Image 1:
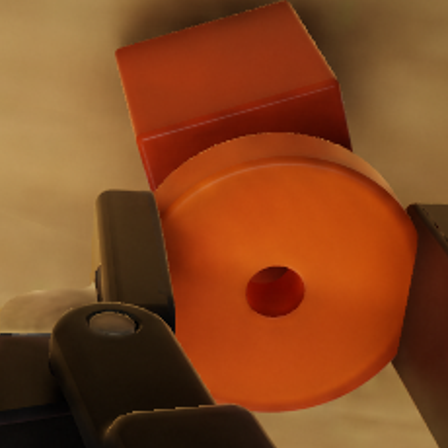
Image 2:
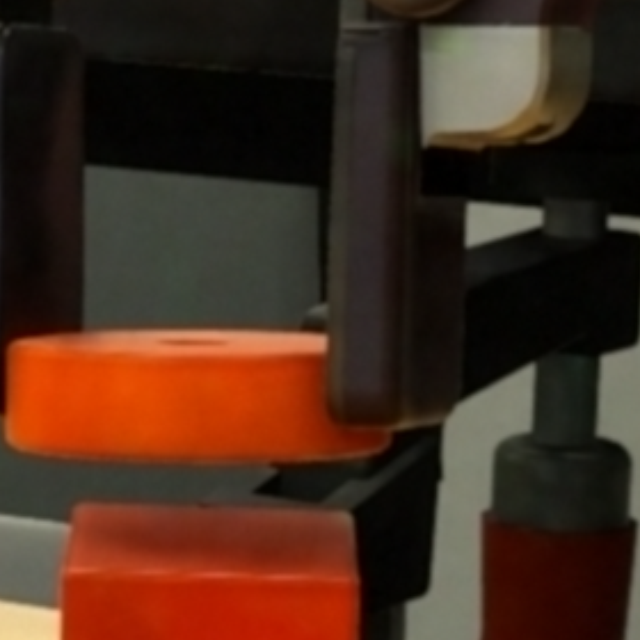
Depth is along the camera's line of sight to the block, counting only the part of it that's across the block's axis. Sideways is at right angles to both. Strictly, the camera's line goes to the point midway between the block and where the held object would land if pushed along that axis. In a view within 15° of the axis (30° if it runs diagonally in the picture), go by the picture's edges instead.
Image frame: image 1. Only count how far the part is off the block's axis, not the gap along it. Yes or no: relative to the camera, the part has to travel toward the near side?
Yes

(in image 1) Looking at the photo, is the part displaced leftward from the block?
Yes

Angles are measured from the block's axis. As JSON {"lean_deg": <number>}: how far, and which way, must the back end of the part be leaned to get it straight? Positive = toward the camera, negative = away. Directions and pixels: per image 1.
{"lean_deg": -7}

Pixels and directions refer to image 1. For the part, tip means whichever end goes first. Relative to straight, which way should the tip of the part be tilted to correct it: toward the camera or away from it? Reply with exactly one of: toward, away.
toward
